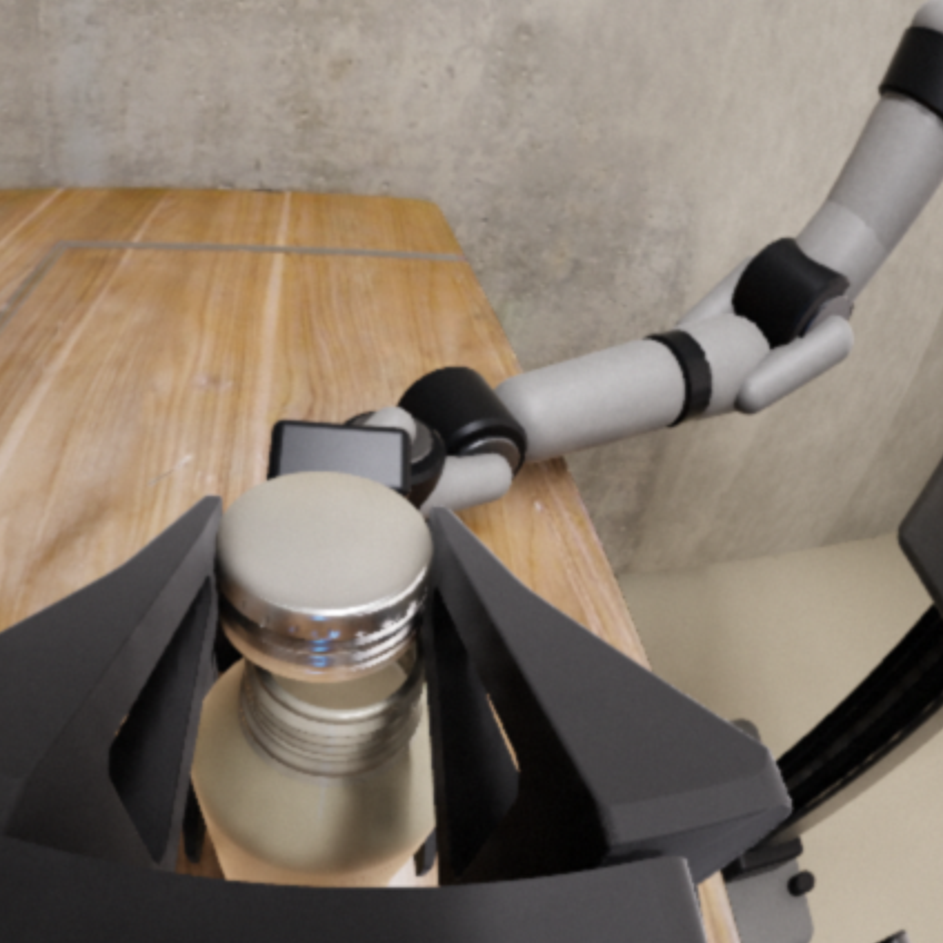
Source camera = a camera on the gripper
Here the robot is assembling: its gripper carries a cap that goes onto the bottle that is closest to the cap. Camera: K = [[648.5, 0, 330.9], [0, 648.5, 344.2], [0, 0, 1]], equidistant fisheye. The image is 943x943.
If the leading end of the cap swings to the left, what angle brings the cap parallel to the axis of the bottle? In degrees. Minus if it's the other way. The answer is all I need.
1

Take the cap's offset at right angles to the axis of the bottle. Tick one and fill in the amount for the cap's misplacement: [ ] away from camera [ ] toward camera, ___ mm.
Away from camera, 5.9 mm

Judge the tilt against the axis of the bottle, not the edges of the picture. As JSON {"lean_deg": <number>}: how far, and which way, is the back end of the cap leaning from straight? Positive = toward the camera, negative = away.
{"lean_deg": -5}

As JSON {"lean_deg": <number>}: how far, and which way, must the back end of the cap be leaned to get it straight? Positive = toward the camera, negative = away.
{"lean_deg": 5}
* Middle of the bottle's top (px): x=339, y=640
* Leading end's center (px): x=320, y=599
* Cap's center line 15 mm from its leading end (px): x=324, y=541
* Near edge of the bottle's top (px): x=331, y=719
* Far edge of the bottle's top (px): x=345, y=573
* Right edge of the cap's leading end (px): x=424, y=606
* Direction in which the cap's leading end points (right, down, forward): [-0.05, 0.90, 0.43]
